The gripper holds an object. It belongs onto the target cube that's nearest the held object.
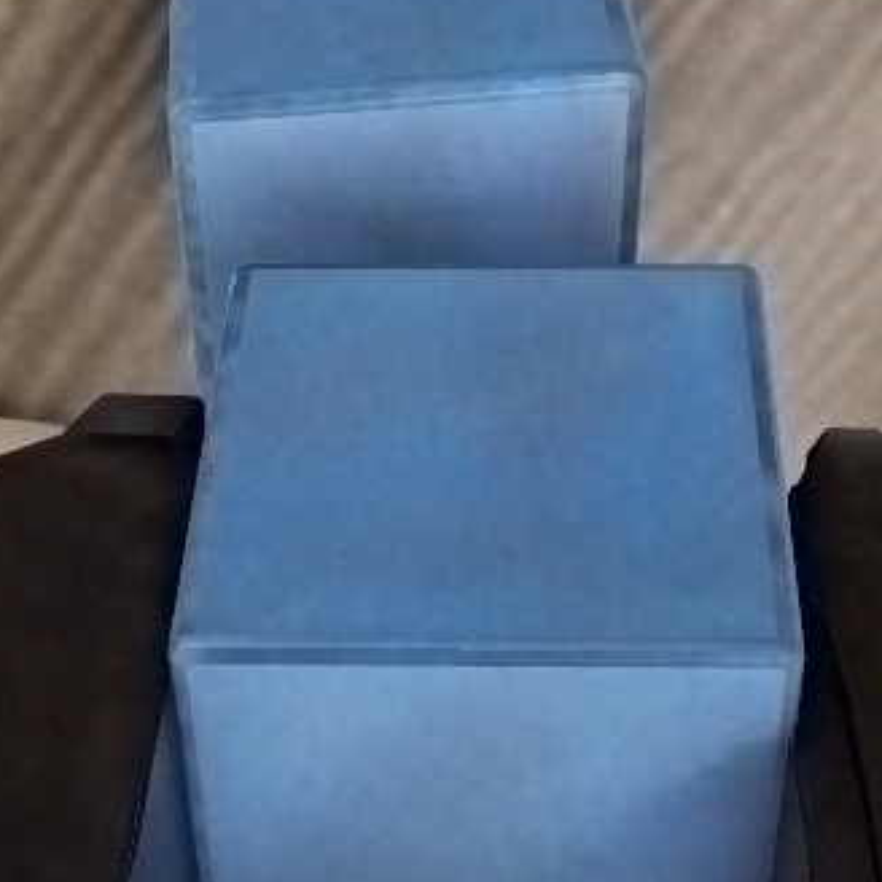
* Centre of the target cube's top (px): [415, 279]
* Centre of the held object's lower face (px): [496, 444]
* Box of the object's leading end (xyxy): [230, 252, 762, 614]
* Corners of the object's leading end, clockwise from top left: [230, 252], [762, 257], [732, 614], [264, 608]
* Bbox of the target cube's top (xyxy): [163, 73, 652, 464]
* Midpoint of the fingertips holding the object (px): [494, 558]
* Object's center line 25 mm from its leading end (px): [487, 816]
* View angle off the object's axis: 46.8°
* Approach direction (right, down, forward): [-0.10, -0.57, 0.81]
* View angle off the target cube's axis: 43.3°

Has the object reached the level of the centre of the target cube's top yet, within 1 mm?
No
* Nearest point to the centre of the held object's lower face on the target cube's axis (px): [431, 428]
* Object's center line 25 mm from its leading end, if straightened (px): [547, 817]
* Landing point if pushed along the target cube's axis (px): [476, 296]

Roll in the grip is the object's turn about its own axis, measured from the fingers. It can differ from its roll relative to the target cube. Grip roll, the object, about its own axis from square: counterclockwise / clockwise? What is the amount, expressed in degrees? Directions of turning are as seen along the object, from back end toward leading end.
Counterclockwise, 0.7°

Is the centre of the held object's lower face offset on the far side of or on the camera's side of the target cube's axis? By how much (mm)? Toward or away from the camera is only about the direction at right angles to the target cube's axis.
Far side, 2.1 mm

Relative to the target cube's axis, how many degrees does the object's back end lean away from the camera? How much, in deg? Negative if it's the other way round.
-1.1

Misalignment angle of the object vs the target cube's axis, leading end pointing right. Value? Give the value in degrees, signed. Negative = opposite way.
6.8
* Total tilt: 6.9°
